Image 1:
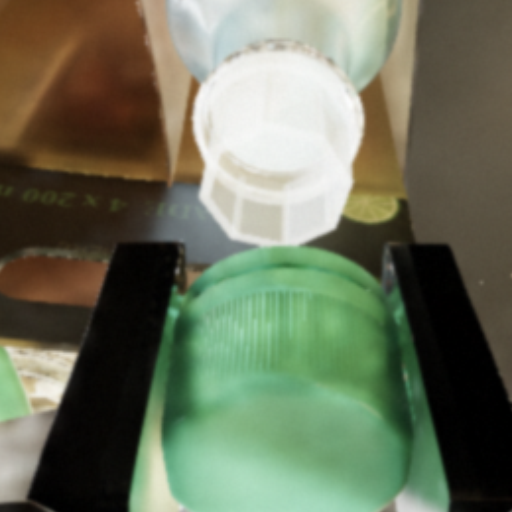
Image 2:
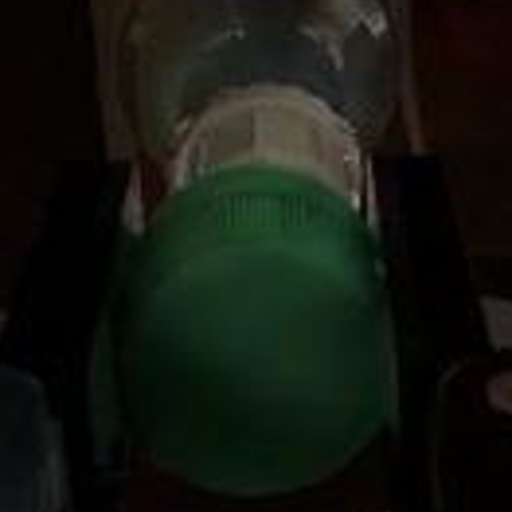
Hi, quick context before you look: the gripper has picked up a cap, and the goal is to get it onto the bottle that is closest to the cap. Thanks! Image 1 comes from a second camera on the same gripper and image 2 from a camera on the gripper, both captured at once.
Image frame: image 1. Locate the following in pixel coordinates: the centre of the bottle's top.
(275, 189)

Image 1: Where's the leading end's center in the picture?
(285, 329)

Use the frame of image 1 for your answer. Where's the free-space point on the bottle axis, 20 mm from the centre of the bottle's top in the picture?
(270, 287)

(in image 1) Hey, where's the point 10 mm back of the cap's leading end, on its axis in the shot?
(286, 397)

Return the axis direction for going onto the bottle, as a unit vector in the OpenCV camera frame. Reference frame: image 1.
[0.00, -0.62, 0.79]

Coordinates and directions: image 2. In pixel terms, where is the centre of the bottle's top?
(269, 227)

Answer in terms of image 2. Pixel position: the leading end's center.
(256, 279)

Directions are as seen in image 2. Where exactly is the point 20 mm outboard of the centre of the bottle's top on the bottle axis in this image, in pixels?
(273, 304)

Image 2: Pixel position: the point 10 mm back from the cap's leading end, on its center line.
(254, 326)

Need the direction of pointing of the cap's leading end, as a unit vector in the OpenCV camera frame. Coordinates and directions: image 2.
[-0.06, -0.28, 0.96]

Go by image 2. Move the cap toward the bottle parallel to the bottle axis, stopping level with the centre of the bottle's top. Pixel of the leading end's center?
(253, 195)

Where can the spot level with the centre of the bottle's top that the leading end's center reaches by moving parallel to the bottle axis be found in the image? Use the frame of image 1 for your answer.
(287, 215)

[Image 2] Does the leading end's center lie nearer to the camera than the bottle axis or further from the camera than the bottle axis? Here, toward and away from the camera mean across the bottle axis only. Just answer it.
nearer
